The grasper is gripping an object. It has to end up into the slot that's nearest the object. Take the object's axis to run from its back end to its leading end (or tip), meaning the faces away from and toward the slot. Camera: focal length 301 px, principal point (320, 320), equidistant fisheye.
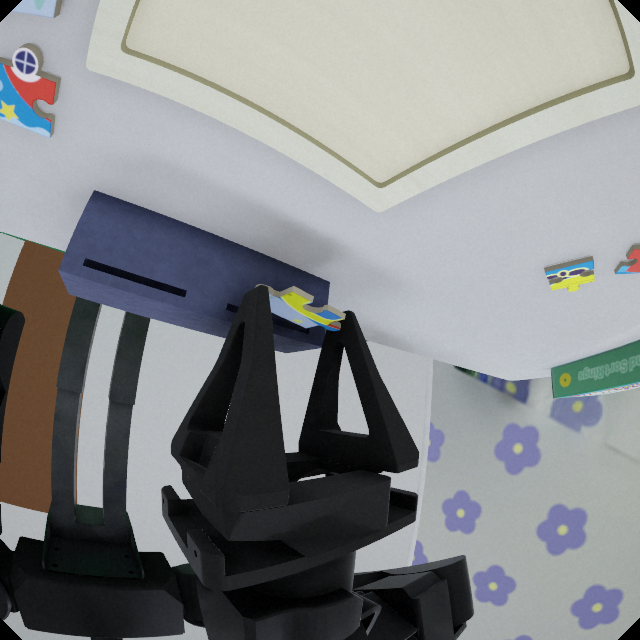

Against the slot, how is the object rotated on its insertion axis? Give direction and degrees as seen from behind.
Clockwise 7°
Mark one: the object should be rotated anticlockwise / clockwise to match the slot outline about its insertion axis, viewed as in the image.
anticlockwise
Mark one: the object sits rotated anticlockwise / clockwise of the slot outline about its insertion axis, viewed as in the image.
clockwise
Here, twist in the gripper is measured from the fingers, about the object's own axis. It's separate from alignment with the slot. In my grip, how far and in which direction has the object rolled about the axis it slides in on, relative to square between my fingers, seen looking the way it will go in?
11° clockwise
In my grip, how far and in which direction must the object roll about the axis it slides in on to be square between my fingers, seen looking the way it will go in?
11° counterclockwise
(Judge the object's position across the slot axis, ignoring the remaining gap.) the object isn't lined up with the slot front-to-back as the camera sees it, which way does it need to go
forward, toward the camera
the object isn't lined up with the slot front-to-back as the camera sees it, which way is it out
back, away from the camera
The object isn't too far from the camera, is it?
Yes, it is.
